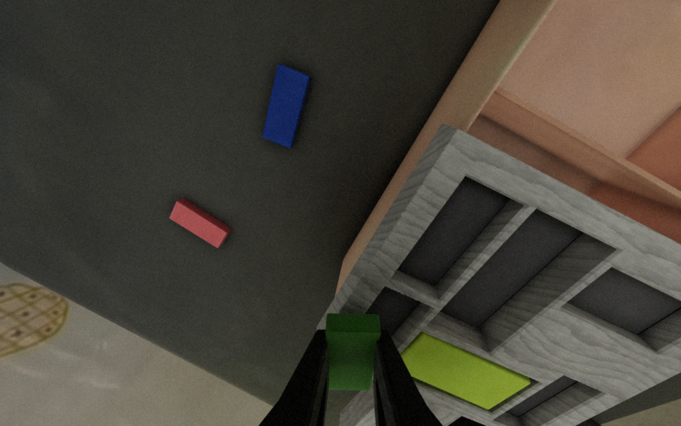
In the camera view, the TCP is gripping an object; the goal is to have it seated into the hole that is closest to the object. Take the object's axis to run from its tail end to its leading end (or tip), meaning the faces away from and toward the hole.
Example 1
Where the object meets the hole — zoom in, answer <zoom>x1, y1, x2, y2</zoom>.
<zoom>230, 166, 490, 426</zoom>
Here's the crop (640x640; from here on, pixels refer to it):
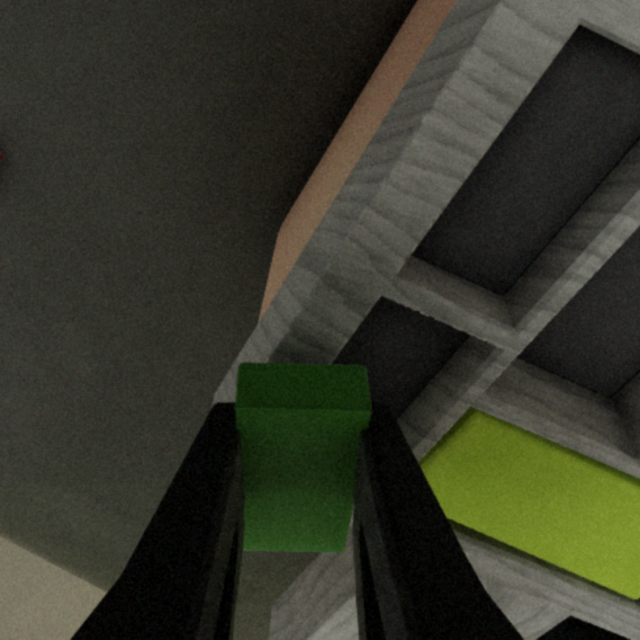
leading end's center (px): (295,442)
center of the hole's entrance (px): (371,408)
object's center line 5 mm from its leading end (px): (296,473)
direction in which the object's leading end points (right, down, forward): [0.01, -0.53, 0.85]
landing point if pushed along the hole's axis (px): (299,402)
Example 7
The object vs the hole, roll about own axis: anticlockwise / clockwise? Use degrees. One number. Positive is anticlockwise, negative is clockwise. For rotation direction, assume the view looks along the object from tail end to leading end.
23
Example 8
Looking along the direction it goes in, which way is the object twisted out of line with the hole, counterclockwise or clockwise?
It's twisted 23° counterclockwise out of line.
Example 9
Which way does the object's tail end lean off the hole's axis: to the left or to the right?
right
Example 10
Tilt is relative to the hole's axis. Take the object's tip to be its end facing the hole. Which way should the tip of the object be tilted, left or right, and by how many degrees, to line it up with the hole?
Right, 5 degrees
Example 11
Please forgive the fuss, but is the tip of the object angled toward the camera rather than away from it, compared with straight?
Yes
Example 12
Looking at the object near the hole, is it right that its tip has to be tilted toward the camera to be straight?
No
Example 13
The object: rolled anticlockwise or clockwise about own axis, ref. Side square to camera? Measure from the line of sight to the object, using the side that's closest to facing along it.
clockwise
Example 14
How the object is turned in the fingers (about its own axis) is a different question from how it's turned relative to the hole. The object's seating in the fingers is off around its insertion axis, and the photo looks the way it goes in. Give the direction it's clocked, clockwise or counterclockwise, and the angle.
clockwise, 2°
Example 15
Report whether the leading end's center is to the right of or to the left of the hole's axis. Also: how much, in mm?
left, 13 mm
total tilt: 9°
